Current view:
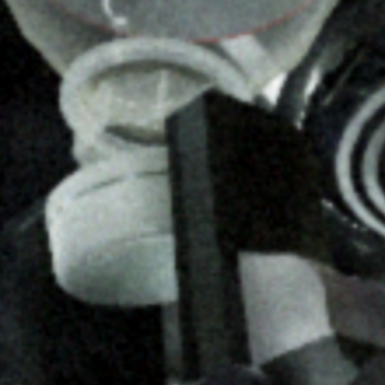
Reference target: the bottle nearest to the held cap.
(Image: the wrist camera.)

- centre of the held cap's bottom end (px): (144, 196)
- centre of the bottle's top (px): (153, 163)
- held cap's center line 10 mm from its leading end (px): (153, 262)
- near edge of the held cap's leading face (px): (152, 147)
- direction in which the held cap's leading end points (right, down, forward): [-0.13, -0.88, 0.45]
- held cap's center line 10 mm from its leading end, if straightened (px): (137, 258)
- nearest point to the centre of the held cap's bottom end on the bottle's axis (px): (149, 193)
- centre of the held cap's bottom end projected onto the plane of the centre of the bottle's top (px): (147, 166)
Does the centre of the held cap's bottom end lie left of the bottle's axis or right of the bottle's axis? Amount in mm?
left, 1 mm
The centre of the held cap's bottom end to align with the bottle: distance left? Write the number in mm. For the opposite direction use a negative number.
-1
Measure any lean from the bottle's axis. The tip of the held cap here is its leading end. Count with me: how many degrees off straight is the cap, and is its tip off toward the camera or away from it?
6.7 degrees, toward the camera.
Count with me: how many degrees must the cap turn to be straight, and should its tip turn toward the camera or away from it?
6.7 degrees, away from the camera.
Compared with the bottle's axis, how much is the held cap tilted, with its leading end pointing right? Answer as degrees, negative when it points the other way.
-12.8
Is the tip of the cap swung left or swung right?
It's swung left.
